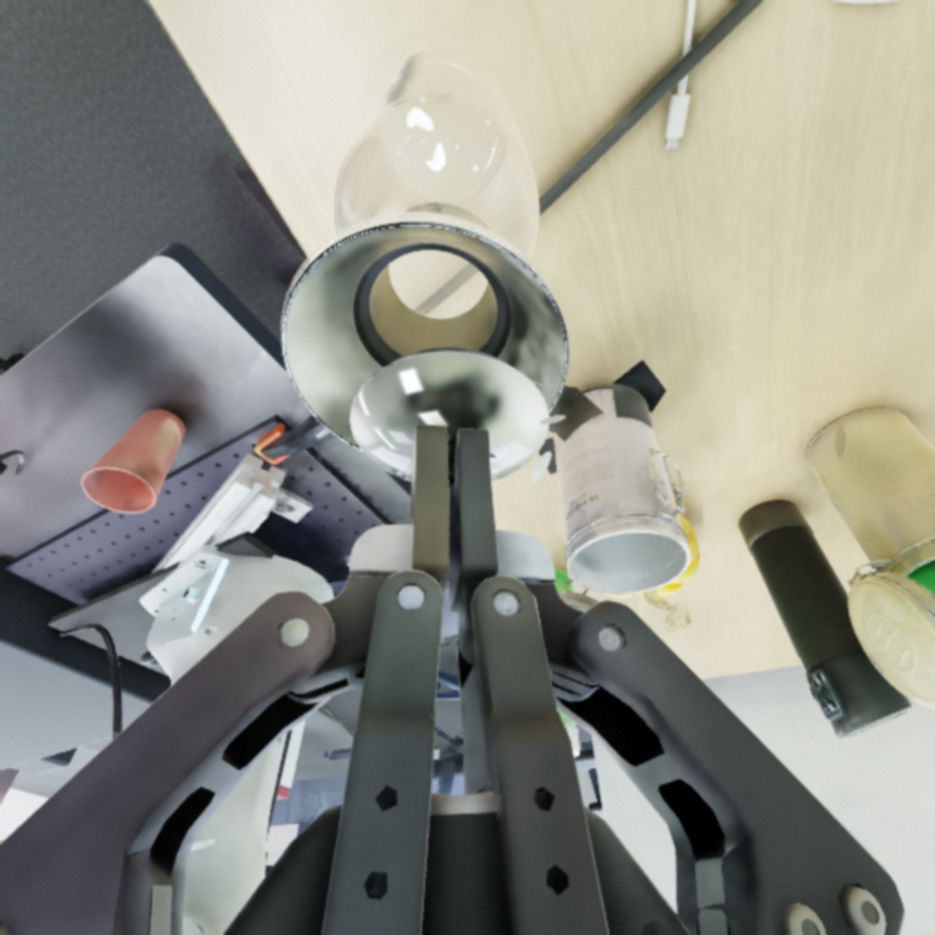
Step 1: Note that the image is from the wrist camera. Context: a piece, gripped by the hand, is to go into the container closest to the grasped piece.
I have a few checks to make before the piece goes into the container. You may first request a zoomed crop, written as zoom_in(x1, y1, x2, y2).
zoom_in(180, 120, 740, 680)
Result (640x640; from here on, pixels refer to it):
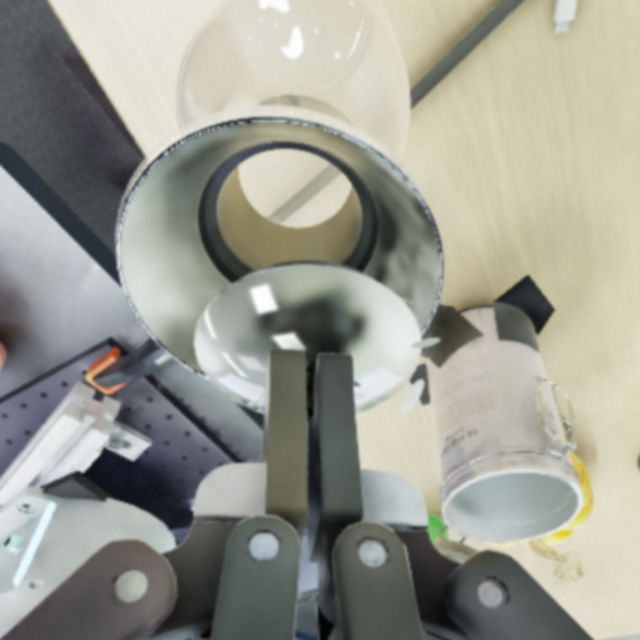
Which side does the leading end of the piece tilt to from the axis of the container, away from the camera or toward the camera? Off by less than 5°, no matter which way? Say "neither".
toward
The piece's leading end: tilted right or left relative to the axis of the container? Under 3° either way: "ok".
ok
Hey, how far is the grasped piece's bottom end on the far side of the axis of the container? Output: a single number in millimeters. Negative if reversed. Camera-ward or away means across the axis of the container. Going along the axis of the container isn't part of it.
0.5
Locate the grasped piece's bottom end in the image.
[308, 331]
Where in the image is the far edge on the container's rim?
[273, 393]
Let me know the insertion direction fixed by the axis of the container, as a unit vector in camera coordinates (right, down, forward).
[0.01, -0.71, 0.70]
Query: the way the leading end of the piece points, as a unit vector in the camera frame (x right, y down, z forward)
[-0.01, -0.79, 0.62]
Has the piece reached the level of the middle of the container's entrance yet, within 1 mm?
no
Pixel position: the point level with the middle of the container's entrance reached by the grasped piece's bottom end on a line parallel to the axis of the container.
[310, 287]
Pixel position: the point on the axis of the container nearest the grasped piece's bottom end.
[274, 327]
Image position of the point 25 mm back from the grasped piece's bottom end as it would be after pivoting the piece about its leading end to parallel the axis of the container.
[305, 409]
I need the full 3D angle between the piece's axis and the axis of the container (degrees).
7°
